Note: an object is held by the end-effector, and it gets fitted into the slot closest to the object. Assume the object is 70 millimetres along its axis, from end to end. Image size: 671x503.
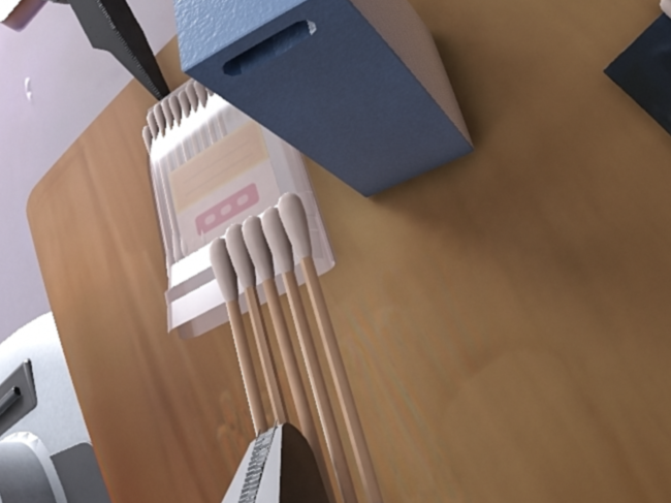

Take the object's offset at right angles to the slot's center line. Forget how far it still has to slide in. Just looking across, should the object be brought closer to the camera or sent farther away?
closer
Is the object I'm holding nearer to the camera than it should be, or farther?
It's farther than it should be.
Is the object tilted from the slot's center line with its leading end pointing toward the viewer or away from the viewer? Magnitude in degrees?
5° away
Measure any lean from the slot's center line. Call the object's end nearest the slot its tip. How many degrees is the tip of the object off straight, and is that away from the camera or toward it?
5°, away from the camera
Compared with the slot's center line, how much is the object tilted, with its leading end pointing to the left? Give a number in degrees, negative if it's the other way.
4
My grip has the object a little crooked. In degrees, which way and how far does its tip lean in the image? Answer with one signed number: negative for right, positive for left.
4°
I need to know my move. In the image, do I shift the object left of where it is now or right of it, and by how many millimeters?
Right of it, 9 mm
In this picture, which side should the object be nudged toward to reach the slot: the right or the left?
It should be nudged toward the right.
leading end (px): [253, 214]
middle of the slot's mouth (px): [268, 49]
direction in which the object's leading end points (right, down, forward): [-0.23, -0.84, 0.48]
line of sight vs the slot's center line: 50°
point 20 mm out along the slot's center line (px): [286, 131]
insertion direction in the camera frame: [-0.17, -0.90, 0.41]
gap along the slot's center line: 32 mm
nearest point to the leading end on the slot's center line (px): [299, 188]
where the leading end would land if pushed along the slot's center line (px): [229, 78]
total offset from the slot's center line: 11 mm
